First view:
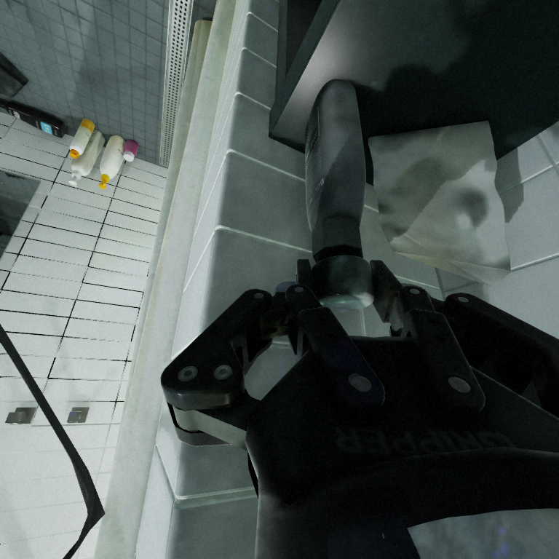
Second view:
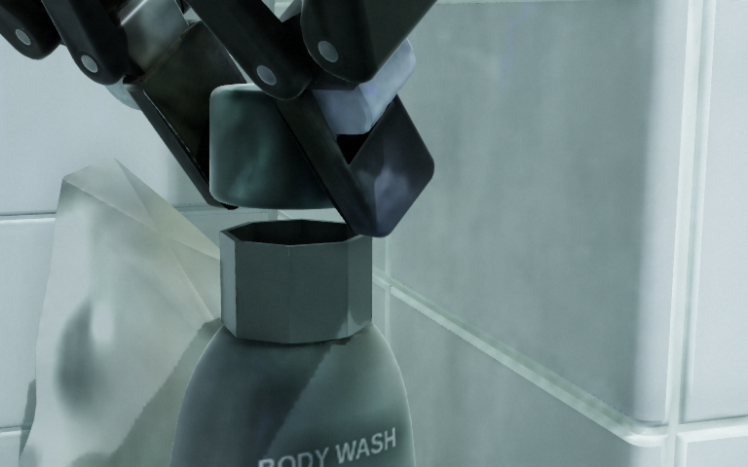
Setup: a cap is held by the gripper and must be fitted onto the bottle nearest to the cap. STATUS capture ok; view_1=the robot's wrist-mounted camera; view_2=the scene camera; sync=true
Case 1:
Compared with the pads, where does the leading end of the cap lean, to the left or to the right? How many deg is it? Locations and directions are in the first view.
Left, 0.5°
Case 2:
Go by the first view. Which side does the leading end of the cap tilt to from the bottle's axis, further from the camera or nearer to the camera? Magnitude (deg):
Nearer, 1.0°
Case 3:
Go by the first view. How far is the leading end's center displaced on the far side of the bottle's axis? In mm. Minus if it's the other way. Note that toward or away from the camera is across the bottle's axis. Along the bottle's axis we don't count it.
2
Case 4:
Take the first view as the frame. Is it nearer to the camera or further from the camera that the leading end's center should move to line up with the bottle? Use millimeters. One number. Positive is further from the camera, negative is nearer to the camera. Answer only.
-2
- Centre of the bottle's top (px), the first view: (338, 257)
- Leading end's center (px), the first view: (339, 267)
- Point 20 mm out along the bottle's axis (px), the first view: (340, 287)
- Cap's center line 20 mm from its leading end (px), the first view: (342, 298)
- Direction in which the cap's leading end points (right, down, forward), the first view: [0.02, -0.92, 0.39]
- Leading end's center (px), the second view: (298, 199)
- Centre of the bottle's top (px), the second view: (295, 231)
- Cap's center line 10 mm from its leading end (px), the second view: (298, 150)
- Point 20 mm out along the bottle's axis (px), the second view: (294, 135)
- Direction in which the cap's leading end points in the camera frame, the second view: [-0.02, 0.99, 0.17]
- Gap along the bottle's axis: 7 mm
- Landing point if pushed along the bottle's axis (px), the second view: (298, 230)
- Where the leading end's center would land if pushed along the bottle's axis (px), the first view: (338, 258)
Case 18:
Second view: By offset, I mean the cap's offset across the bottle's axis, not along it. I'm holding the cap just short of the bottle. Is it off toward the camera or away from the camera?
It's off away from the camera.
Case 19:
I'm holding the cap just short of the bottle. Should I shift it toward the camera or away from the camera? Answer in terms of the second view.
I should shift it toward the camera.
